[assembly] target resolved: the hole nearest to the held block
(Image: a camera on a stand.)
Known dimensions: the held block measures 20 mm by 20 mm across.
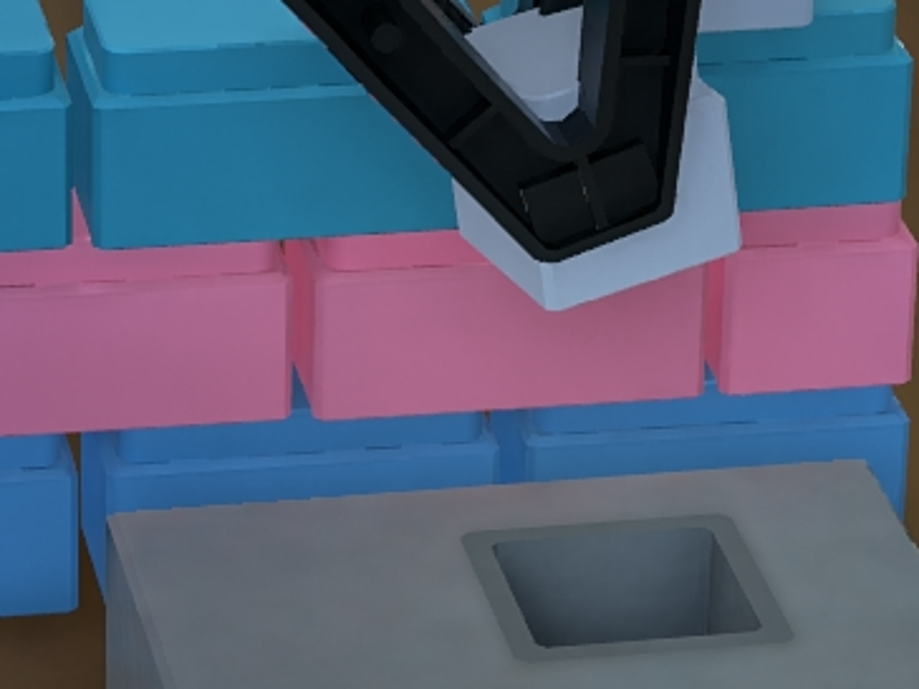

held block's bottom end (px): (600, 242)
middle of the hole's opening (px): (625, 586)
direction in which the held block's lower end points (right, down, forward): [0.12, 0.88, 0.46]
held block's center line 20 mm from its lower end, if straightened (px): (607, 41)
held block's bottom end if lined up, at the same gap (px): (637, 272)
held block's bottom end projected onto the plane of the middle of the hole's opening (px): (589, 554)
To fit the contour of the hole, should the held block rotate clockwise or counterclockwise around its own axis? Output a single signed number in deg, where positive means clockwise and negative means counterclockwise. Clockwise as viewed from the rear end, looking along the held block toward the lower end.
13.4
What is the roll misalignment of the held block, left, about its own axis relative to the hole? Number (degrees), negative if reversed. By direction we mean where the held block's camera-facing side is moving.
-13.4
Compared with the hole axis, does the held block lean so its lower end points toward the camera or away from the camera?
away
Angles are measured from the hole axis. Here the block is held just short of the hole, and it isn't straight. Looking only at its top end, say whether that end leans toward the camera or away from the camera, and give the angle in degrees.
Toward the camera, 3.4°
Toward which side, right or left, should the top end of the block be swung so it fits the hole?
right
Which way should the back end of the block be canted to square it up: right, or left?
It should be canted right.
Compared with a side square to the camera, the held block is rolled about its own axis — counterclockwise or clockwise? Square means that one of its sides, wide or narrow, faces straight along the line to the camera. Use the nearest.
counterclockwise
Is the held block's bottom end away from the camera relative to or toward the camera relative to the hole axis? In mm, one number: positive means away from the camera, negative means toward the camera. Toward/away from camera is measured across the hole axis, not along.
6.3
